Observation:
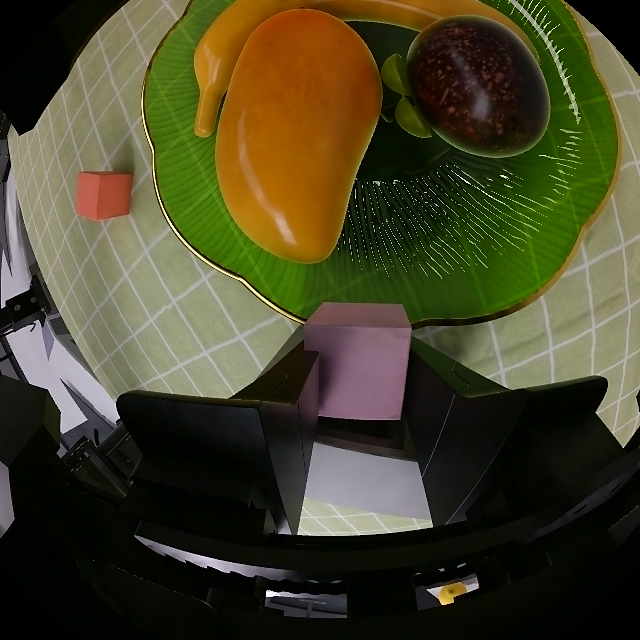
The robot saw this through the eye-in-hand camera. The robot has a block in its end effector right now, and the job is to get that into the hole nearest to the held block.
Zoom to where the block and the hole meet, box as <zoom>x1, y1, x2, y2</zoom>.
<zoom>250, 250, 460, 460</zoom>
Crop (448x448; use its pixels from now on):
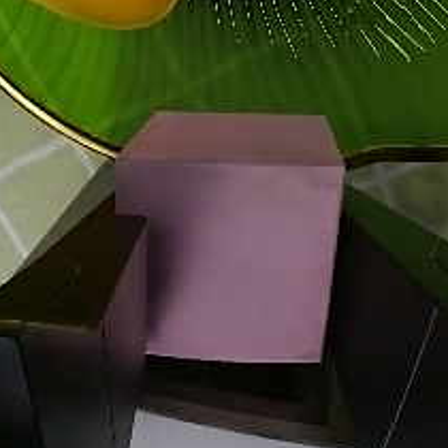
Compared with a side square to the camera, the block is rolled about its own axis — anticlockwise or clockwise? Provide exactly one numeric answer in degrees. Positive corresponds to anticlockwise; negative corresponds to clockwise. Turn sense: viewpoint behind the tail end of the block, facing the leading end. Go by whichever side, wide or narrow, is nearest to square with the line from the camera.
-5
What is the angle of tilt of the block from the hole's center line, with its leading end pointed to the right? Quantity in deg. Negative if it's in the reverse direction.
7
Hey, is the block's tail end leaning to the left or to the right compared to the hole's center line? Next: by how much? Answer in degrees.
Left, 7°
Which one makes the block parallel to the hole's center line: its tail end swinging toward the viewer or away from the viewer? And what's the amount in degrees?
Toward, 8°
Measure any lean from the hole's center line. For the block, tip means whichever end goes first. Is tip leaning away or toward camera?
toward
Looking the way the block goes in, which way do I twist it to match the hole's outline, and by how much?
Clockwise, 3°
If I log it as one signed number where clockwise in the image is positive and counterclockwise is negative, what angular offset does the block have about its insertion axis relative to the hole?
-3°
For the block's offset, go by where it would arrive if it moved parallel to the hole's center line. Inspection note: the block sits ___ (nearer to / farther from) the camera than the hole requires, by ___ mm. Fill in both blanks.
Nearer to, 3.0 mm
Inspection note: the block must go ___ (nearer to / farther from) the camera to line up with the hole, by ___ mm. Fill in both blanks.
Farther from, 3.0 mm
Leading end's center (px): (229, 309)
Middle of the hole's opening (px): (225, 323)
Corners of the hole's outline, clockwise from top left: (162, 257), (314, 286), (305, 405), (113, 365)
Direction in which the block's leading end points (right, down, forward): [0.03, 0.96, 0.26]
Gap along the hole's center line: 6.2 mm
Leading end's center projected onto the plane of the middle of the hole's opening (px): (225, 333)
